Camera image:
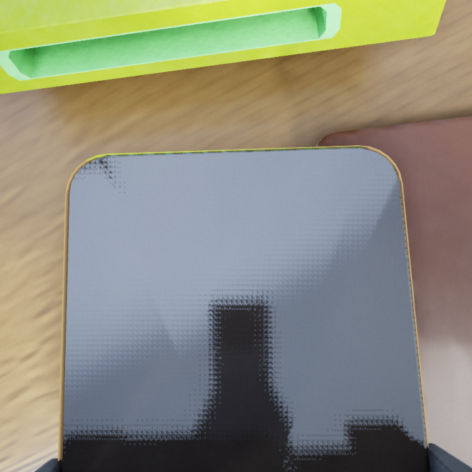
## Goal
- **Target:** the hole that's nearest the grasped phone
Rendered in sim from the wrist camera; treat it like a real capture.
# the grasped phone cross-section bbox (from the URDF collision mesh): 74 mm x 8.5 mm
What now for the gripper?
Tilt the grasped phone's rear end 12.7° closer to the camera, pivoting on its leading end. Roll it 6.7° counterclockwise, as seen from its rear end. Move the grasped phone 14.9 mm left and 6.4 mm closer to the camera. Then push it straight in.

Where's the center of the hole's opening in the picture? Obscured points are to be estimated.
[165, 44]

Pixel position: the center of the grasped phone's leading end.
[233, 153]

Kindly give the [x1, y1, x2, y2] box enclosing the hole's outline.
[9, 9, 326, 75]

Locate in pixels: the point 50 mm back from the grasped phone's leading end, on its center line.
[241, 380]

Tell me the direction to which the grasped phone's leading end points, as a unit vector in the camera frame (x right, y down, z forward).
[-0.04, -0.98, 0.17]

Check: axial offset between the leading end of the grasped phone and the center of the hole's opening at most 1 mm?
No

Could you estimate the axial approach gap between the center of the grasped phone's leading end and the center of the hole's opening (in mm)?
26.1 mm

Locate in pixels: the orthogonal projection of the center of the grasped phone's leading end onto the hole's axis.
[164, 138]

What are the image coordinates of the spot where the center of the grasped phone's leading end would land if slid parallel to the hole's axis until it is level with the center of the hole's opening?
[228, 64]

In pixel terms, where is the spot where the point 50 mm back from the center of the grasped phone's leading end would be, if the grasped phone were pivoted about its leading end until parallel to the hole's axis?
[246, 381]
